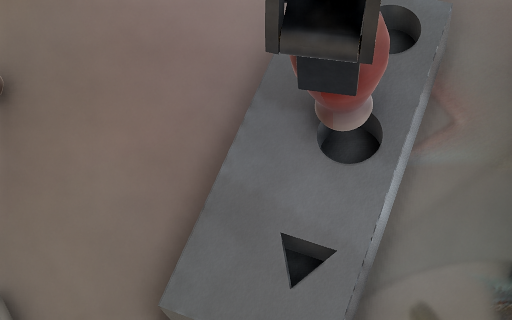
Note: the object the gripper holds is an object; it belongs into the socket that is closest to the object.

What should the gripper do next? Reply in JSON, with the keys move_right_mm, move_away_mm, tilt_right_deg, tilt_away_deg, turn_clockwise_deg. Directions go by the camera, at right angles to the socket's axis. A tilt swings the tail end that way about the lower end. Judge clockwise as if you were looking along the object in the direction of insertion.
{"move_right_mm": 2.0, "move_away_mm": -8.9, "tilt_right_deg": 1, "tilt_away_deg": -1, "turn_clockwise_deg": 0}
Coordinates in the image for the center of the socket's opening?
[349, 134]
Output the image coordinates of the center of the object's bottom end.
[343, 108]
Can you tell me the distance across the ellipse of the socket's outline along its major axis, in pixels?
66 px
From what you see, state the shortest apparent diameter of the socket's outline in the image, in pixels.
57 px
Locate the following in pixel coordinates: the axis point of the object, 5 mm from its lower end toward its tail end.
[343, 102]
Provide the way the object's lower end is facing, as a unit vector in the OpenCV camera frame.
[0.15, 0.47, 0.87]
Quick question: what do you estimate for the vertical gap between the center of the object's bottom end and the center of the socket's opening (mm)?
10 mm
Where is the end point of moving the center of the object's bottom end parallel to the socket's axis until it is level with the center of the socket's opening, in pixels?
[344, 119]
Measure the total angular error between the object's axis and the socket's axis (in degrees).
1°
